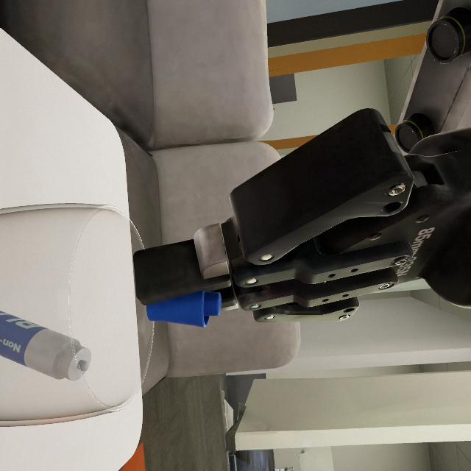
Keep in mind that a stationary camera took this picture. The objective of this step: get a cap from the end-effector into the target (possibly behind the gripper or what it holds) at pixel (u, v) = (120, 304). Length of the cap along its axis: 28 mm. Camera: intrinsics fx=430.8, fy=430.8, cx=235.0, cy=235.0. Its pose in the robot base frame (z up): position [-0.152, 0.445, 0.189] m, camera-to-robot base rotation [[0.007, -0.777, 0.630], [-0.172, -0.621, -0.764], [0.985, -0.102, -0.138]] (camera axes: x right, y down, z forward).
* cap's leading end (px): (152, 301)
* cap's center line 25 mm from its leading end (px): (211, 303)
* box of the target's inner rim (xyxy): [70, 209, 153, 406]
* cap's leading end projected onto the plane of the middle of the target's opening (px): (126, 304)

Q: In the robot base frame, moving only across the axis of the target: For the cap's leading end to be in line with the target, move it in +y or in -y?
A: +y

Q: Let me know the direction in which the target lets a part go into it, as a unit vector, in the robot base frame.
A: [0.00, 0.00, -1.00]

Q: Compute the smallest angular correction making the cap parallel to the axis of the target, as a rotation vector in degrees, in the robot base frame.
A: [-6, 4, 0]

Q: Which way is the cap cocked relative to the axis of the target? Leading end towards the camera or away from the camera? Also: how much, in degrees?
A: towards, 3 degrees

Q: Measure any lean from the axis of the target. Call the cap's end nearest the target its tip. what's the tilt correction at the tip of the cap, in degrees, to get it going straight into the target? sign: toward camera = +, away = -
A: -3°

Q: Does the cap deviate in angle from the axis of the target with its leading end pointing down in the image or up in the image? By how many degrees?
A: up, 6 degrees

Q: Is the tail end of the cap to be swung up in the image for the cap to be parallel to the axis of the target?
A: yes

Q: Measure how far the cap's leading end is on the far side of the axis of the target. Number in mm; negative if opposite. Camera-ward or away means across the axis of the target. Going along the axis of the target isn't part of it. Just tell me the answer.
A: 5.2

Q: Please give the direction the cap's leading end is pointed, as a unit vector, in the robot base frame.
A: [0.07, 0.10, -0.99]
